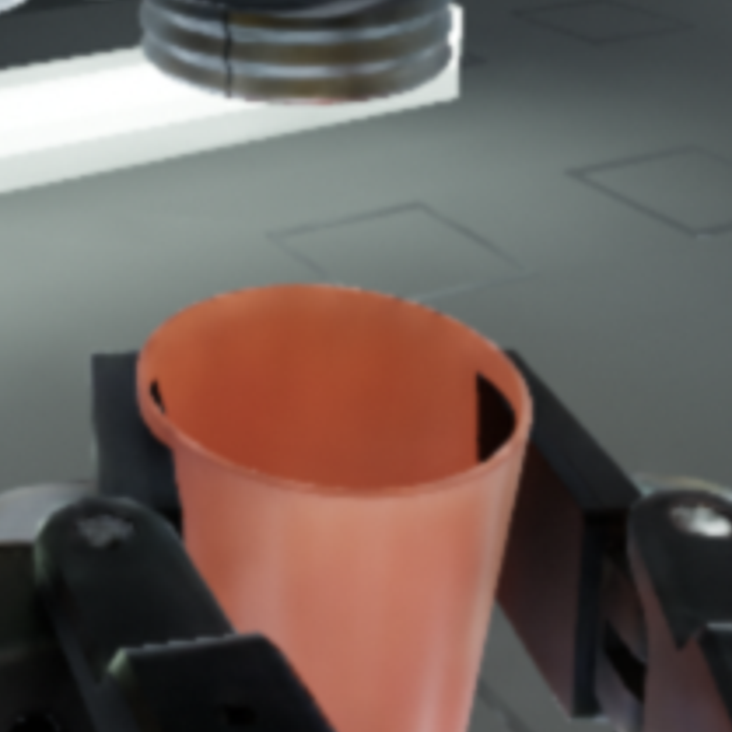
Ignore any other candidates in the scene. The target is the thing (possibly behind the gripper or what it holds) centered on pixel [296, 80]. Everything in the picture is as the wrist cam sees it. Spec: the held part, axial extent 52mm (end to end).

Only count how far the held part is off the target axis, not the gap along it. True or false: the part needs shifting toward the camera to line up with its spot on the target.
False

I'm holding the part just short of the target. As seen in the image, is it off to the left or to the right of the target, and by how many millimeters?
To the right, 4.0 mm

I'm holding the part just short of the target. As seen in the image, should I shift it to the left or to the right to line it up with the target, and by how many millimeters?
To the left, 4.0 mm

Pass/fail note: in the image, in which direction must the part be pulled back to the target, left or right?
Left
